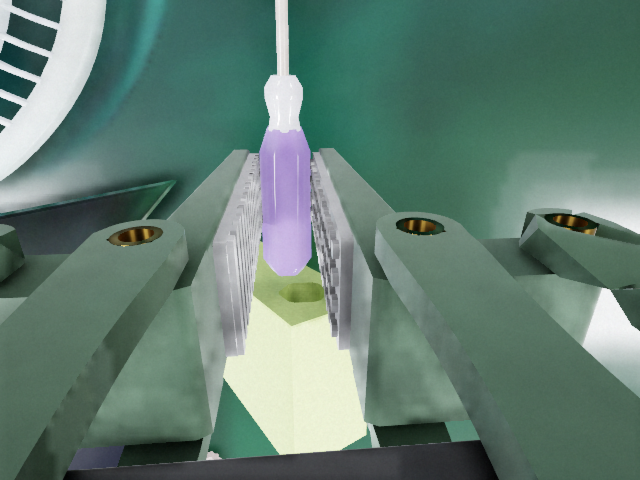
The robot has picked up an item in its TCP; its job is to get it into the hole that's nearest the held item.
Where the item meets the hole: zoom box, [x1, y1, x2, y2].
[160, 90, 400, 330]
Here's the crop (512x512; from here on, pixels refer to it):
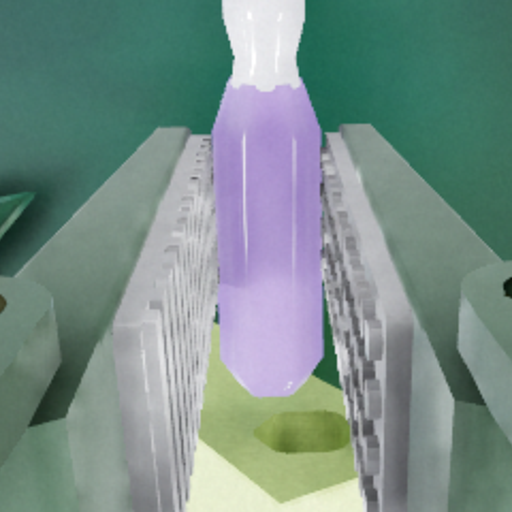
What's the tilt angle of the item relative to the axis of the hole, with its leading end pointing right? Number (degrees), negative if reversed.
-0.5
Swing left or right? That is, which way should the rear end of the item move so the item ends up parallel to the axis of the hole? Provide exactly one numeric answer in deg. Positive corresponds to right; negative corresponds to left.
-0.5
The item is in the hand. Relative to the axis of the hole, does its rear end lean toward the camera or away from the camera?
toward
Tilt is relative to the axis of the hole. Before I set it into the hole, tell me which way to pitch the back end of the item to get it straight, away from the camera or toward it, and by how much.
Away from the camera by 9.0°
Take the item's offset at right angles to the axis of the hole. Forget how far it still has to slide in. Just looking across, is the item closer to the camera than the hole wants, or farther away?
farther away
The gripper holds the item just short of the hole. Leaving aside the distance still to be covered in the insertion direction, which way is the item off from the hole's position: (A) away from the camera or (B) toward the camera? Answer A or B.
A
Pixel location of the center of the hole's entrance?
[307, 430]
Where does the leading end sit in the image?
[272, 381]
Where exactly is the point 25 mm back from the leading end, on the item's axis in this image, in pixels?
[269, 236]
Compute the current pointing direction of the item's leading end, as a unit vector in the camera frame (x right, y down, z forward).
[-0.02, 0.90, 0.44]
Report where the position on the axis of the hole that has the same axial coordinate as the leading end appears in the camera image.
[306, 385]
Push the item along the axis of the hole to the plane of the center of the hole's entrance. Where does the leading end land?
[274, 426]
